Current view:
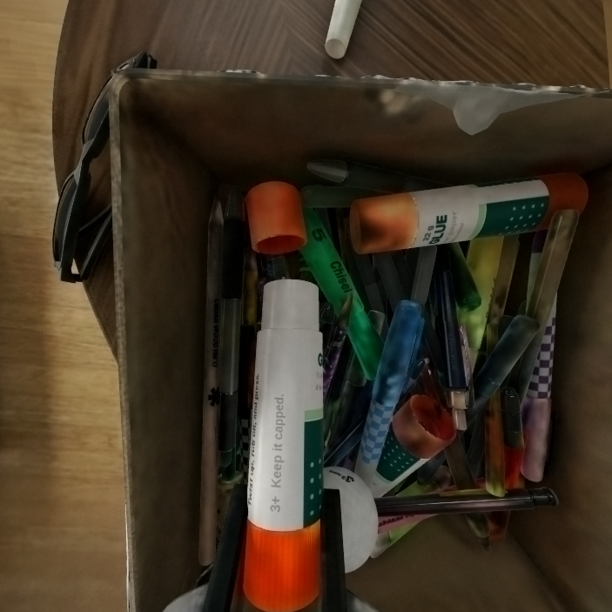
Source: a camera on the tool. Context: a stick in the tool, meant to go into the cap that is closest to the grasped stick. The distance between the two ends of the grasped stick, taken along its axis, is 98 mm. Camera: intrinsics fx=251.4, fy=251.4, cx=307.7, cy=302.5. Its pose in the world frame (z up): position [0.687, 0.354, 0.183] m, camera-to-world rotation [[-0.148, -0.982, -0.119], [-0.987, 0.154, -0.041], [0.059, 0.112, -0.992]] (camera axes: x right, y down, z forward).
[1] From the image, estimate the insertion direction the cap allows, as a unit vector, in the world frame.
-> [0.97, 0.00, -0.22]
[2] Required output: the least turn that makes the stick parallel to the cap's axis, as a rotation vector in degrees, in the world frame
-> [2, -10, 9]
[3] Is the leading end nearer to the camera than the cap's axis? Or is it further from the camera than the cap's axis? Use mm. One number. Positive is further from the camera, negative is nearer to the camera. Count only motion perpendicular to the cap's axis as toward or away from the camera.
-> -10.0
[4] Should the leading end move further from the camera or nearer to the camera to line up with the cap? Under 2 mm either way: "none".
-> further
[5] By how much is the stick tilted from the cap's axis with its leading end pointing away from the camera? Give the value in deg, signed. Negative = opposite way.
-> 9
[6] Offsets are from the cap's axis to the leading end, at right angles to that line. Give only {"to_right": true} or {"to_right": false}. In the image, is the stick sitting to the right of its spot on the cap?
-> {"to_right": true}
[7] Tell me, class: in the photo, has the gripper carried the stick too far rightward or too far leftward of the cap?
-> It has carried it too far rightward.
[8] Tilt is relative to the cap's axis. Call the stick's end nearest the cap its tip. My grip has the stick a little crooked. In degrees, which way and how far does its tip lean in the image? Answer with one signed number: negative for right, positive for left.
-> -10°
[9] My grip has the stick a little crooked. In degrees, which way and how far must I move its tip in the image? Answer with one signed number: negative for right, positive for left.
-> 10°
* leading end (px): (291, 289)
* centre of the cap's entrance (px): (280, 245)
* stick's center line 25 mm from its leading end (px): (289, 347)
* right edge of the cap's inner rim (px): (305, 241)
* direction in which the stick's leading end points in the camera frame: [0.01, -0.96, 0.27]
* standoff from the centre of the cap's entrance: 23.5 mm
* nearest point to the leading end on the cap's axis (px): (287, 293)
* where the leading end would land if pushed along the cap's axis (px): (283, 236)
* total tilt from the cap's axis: 14°
